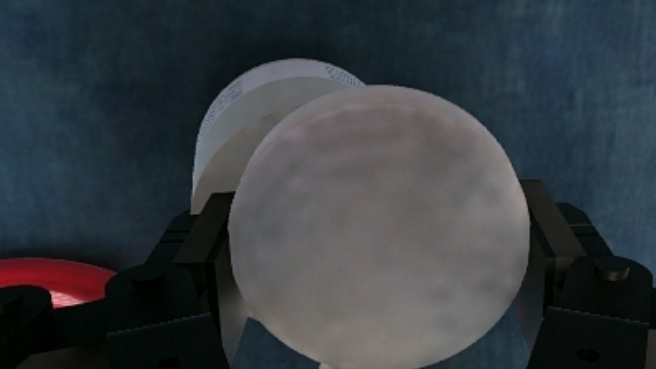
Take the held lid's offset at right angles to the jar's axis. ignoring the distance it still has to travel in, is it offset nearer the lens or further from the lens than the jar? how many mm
nearer the lens, 2 mm
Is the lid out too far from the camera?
No
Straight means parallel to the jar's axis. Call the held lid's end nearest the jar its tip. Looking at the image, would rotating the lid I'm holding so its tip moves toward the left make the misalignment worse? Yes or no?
No
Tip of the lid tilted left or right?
Right
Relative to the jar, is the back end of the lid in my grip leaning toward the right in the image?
No
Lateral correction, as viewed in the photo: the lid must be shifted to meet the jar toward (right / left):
Left
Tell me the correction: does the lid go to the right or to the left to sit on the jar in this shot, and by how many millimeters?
To the left, 11 millimeters
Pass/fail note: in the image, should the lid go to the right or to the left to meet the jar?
To the left
